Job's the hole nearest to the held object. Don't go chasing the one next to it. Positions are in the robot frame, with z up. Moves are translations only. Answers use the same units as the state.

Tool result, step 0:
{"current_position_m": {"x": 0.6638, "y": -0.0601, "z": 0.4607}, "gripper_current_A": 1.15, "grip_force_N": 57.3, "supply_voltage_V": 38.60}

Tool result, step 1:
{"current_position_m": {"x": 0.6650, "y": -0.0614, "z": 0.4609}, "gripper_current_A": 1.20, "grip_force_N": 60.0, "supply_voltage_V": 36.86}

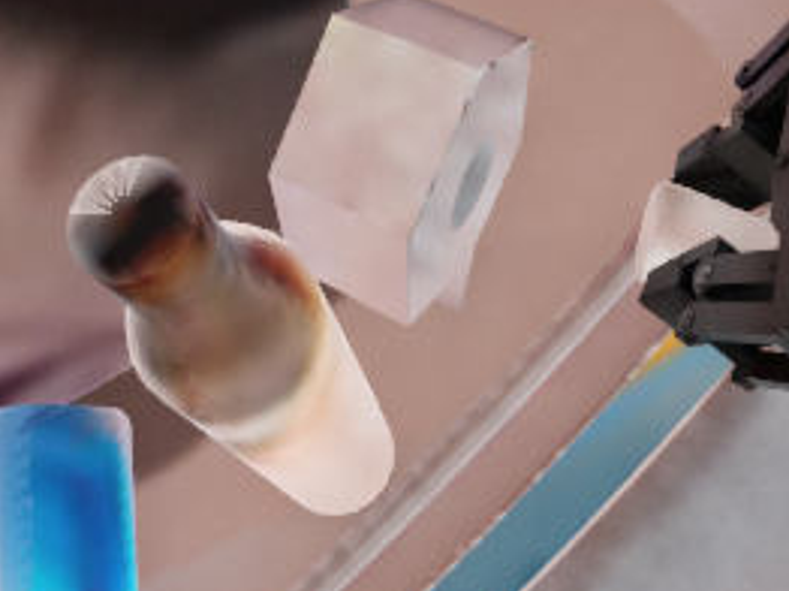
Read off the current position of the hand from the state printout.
{"x": 0.6650, "y": -0.0614, "z": 0.4609}
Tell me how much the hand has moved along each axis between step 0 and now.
{"x": 0.0012, "y": -0.0013, "z": 0.0002}
